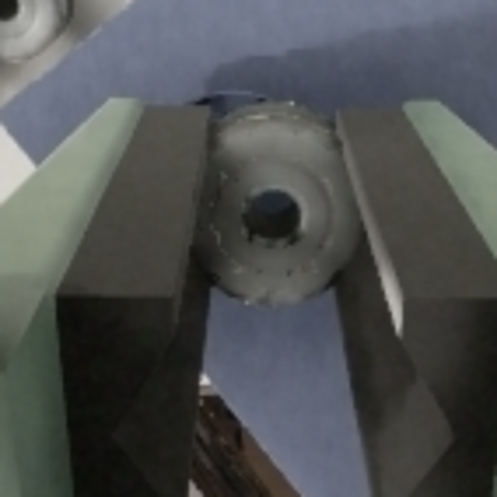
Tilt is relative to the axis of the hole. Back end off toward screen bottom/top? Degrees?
Toward screen bottom, 12°
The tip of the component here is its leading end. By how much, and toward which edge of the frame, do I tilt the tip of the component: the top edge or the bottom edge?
12° toward the bottom edge
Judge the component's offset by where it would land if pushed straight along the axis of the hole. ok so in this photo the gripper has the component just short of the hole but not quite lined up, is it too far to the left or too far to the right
too far to the right
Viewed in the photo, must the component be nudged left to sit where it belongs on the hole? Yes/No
Yes
